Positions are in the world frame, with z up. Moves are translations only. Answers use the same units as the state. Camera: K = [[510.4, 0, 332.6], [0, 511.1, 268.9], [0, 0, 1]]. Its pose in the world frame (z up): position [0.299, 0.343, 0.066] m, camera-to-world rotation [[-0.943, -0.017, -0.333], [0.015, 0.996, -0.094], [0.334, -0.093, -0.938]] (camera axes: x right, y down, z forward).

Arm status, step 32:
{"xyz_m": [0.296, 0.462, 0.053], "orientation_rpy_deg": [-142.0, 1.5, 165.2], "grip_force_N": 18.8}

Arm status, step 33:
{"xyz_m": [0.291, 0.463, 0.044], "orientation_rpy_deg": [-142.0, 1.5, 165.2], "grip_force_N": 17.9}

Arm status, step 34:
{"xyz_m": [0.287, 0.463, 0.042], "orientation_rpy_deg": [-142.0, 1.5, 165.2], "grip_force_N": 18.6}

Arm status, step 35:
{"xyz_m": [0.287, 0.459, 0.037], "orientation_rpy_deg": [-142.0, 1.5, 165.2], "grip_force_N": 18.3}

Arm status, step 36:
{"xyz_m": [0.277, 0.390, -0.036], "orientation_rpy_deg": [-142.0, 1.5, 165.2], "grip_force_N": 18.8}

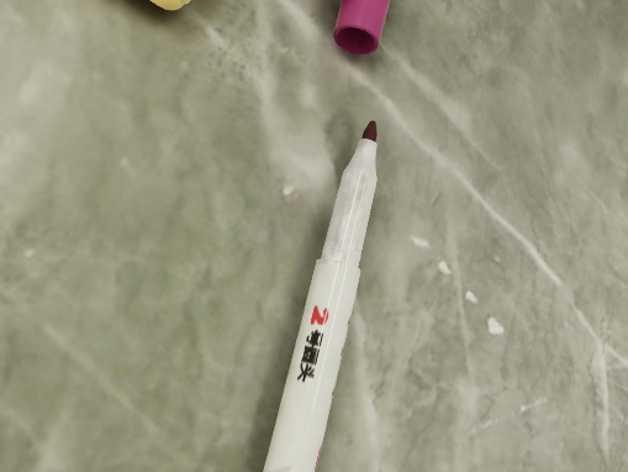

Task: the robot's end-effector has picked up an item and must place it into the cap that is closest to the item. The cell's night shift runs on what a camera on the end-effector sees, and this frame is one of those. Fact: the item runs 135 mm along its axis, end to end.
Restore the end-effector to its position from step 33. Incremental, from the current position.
[0.014, 0.073, 0.080]

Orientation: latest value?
[-142.0, 1.5, 165.2]

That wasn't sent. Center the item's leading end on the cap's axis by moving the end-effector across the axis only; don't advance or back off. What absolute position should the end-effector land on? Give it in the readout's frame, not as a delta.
[0.285, 0.388, -0.037]
